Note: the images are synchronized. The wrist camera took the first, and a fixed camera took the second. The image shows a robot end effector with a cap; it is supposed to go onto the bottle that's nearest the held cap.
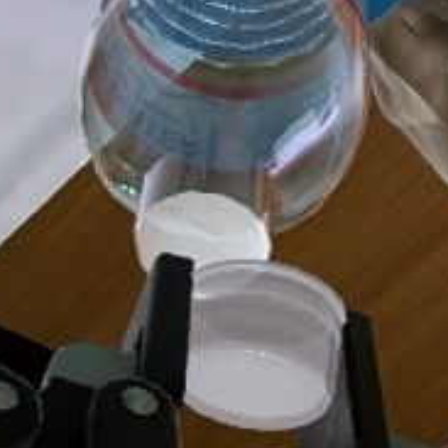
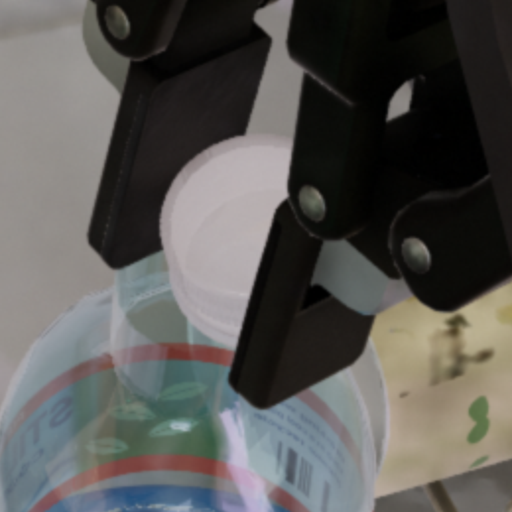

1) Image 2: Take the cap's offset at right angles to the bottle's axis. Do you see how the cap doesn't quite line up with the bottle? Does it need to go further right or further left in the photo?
It needs to go further left.
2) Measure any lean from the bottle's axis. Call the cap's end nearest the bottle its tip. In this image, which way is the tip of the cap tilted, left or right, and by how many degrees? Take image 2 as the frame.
Right, 10 degrees
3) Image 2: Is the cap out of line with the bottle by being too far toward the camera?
Yes
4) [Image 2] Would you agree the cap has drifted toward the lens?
Yes
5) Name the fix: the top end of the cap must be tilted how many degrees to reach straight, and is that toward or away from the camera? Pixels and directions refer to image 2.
11 degrees away from the camera
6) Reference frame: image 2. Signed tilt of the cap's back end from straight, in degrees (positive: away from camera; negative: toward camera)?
-11°
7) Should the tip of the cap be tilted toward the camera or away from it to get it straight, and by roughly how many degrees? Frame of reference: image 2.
Toward the camera, 11°
